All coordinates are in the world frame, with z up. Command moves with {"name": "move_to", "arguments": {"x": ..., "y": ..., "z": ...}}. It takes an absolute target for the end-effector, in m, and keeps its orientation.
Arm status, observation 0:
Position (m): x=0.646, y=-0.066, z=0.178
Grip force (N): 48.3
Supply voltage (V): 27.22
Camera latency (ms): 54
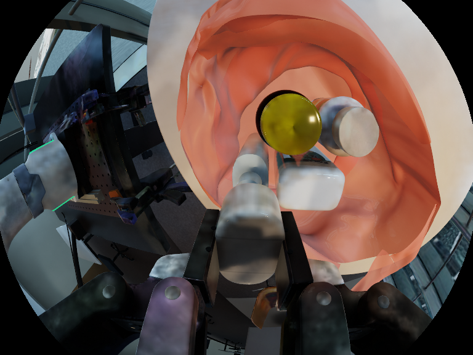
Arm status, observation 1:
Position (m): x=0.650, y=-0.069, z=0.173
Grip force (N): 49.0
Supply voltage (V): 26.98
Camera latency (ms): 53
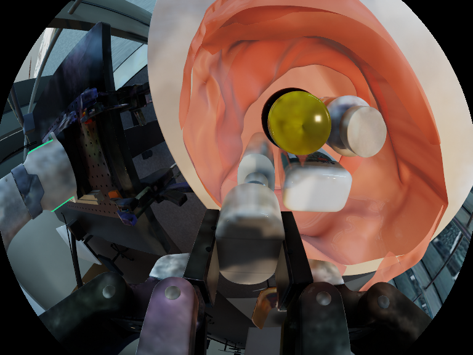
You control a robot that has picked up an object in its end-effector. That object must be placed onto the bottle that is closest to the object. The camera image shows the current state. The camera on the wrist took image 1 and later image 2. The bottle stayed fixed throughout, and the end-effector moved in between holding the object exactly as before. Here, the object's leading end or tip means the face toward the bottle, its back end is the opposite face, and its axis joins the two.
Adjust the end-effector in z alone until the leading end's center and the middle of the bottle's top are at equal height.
{"name": "move_to", "arguments": {"x": 0.650, "y": -0.069, "z": 0.139}}
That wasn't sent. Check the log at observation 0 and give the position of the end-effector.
x=0.646, y=-0.066, z=0.178
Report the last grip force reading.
49.0 N
